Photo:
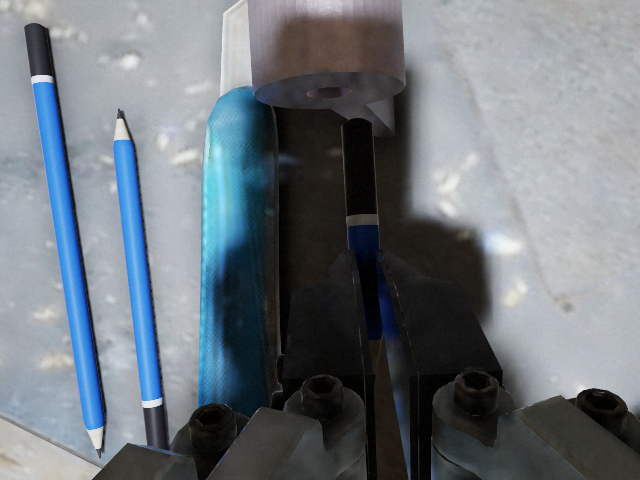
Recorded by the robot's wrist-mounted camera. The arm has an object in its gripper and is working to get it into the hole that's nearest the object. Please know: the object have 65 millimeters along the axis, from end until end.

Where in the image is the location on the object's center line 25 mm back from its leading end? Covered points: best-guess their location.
[362, 222]

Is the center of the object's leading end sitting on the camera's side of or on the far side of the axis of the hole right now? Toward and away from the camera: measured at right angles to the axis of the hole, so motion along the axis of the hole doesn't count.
Far side

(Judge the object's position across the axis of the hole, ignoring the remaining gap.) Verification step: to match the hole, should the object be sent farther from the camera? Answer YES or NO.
NO

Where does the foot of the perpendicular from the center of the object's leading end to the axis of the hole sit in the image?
[330, 118]

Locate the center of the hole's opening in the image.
[329, 92]

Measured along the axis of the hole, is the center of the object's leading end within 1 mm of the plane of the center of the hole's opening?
No

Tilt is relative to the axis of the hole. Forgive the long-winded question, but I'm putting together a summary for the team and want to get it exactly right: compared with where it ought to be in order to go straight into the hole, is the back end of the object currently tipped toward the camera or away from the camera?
Toward

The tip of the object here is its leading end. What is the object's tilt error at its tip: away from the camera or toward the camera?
The tip is off by 6° away from the camera.

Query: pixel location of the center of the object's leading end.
[356, 119]

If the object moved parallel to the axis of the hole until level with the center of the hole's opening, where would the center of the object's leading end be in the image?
[355, 94]

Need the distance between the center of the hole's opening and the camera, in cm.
13.5 cm

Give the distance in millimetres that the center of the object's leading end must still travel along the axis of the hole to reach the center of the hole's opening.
5.9 mm

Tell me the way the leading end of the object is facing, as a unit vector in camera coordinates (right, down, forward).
[-0.05, -1.00, 0.08]
